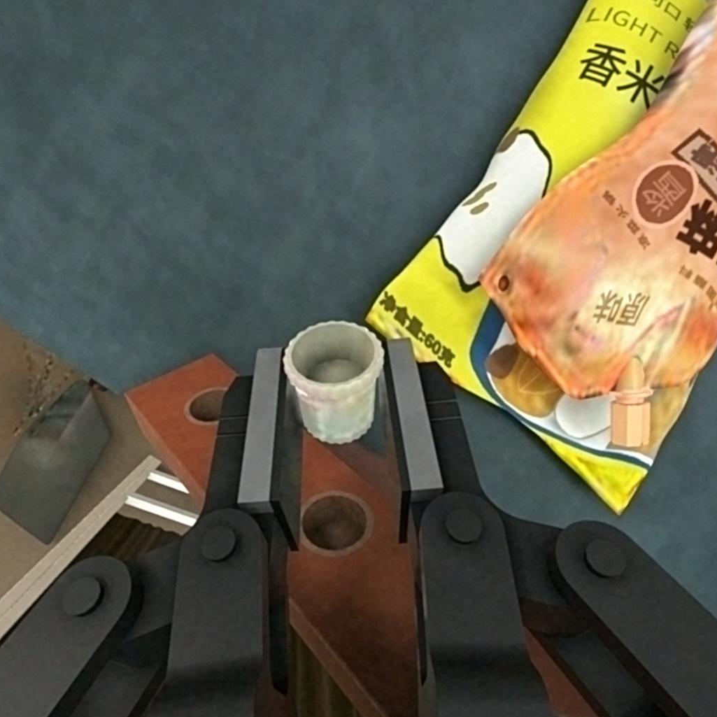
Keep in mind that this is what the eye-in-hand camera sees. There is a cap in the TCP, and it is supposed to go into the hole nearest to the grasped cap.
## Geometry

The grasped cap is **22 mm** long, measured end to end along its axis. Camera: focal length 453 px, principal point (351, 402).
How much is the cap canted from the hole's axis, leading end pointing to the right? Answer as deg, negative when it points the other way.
2
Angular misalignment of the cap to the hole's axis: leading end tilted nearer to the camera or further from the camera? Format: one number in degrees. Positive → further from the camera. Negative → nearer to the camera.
10
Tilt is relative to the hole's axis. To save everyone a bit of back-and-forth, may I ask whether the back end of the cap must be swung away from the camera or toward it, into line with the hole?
Away
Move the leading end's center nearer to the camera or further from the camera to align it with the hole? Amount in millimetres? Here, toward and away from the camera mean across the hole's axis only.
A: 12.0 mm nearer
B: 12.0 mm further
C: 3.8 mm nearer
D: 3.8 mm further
C
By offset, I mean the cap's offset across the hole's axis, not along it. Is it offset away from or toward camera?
Away
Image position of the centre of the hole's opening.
(334, 521)
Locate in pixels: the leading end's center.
(338, 418)
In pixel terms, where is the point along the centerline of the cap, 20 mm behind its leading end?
(330, 358)
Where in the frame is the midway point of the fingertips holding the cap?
(338, 394)
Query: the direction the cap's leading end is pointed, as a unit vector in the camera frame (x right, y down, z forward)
[0.06, 0.63, 0.77]
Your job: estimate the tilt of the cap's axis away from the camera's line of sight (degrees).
37°
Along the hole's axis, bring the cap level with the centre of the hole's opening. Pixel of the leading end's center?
(345, 508)
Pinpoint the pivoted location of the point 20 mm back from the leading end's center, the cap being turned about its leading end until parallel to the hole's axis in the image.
(333, 347)
